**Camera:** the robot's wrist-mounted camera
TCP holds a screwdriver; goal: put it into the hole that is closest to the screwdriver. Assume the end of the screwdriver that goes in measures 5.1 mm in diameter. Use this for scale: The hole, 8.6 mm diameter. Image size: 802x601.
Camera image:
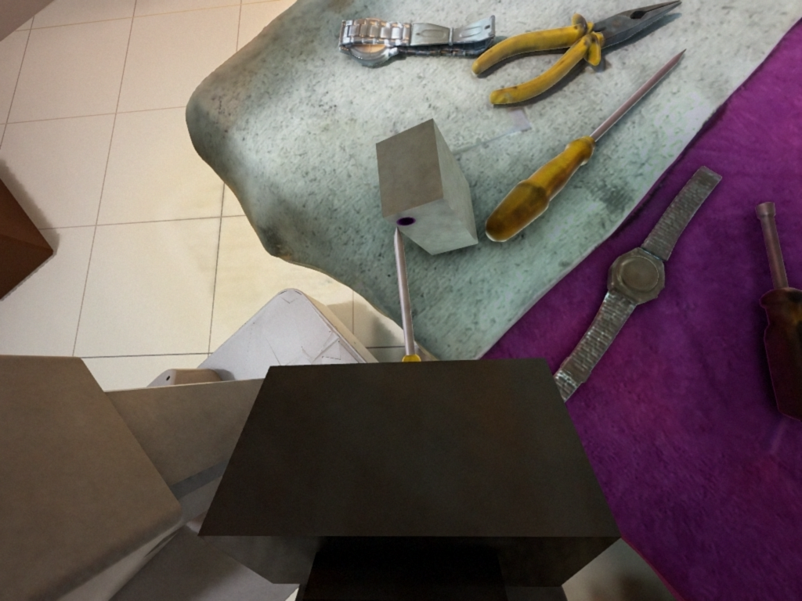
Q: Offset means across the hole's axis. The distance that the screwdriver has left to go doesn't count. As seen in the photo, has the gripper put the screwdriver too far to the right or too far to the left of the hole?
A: It has put it too far to the left.
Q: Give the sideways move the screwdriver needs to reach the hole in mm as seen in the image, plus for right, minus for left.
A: +5.2 mm
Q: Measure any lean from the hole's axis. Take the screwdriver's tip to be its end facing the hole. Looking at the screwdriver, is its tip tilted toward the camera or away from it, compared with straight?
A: toward
